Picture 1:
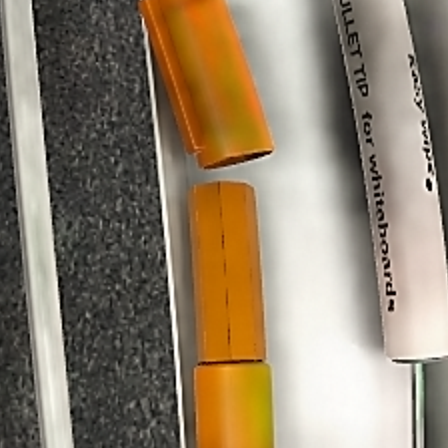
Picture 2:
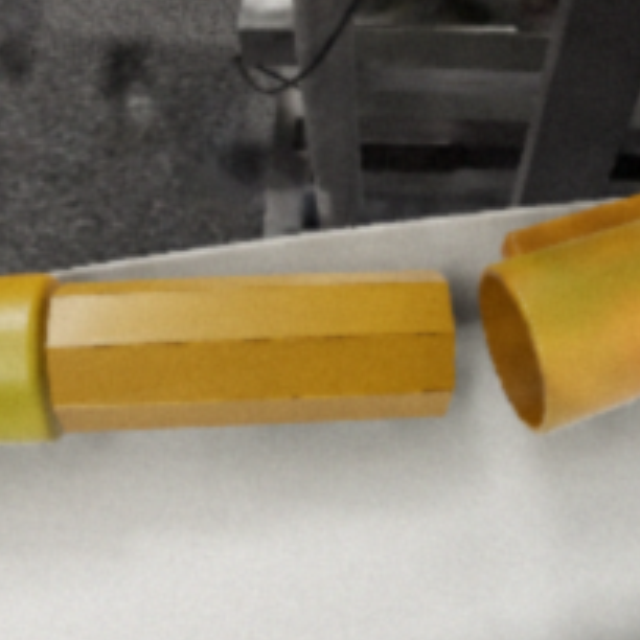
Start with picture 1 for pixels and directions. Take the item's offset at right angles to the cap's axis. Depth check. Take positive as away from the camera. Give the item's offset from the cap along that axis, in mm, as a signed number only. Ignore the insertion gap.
+0.6

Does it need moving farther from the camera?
No.

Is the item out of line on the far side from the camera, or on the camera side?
On the far side from the camera, 0.6 mm.

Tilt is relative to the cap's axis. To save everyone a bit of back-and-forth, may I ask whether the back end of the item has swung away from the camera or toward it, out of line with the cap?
Toward

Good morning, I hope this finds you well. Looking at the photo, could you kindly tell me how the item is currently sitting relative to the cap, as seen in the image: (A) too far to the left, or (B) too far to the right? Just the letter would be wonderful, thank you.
A

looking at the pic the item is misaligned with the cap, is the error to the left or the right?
to the left

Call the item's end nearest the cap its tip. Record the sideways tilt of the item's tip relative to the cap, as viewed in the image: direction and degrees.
Right, 10°

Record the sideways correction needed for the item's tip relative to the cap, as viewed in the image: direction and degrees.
Left, 10°

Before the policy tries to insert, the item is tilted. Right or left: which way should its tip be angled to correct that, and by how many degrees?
Left, 10 degrees
